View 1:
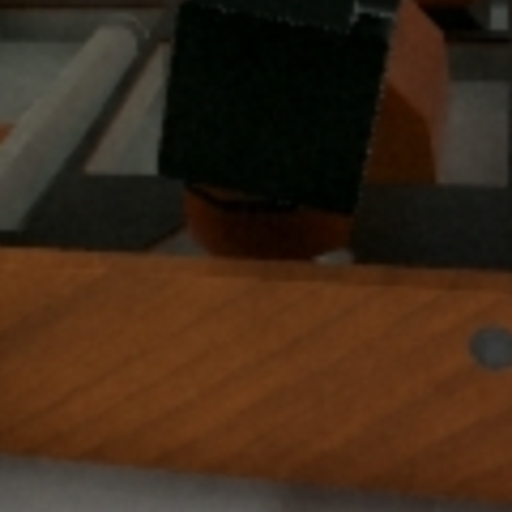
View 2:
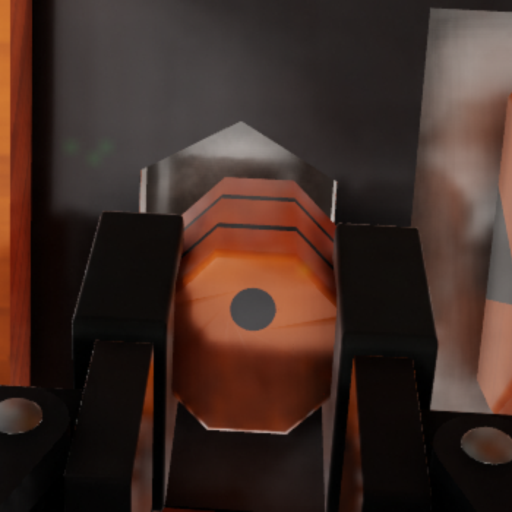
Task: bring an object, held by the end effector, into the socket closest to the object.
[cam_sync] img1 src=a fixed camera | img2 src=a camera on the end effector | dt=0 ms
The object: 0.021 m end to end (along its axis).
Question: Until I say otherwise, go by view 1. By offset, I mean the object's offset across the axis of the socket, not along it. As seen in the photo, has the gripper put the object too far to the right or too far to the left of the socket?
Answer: It has put it too far to the right.
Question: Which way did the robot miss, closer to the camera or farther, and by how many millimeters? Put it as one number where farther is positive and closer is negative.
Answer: +2 mm
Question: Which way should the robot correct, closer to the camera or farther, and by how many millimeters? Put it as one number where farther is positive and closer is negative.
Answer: -2 mm
